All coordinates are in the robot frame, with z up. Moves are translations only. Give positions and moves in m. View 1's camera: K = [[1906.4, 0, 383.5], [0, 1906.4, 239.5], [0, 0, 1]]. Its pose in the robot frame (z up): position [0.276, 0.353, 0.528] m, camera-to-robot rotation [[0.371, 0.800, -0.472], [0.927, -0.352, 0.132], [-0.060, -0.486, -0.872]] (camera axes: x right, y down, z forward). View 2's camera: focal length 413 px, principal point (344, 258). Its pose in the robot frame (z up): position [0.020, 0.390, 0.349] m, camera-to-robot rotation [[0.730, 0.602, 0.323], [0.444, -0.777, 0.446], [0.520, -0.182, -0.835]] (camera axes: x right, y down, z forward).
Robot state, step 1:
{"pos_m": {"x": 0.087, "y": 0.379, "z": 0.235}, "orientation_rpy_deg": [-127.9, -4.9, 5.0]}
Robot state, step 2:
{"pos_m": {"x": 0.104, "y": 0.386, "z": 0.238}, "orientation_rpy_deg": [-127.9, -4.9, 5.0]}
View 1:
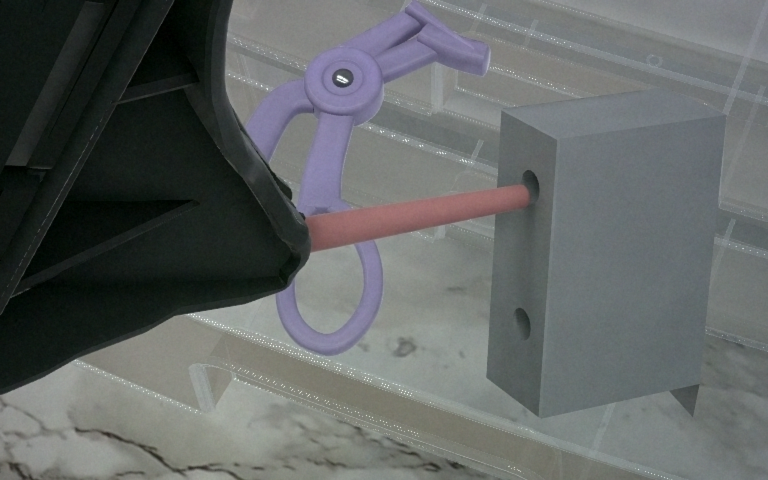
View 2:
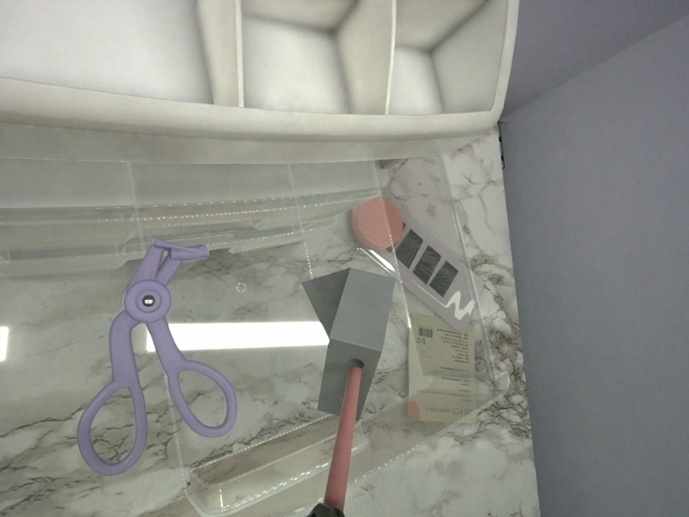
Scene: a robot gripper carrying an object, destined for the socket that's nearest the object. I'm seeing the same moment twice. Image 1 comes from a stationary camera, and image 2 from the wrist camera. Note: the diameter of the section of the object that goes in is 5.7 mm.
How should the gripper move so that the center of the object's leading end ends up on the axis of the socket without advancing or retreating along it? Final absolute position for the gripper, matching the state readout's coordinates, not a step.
{"x": 0.103, "y": 0.386, "z": 0.239}
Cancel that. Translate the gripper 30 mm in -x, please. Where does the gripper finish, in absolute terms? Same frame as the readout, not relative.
{"x": 0.074, "y": 0.386, "z": 0.238}
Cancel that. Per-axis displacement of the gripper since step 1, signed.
{"x": 0.017, "y": 0.007, "z": 0.003}
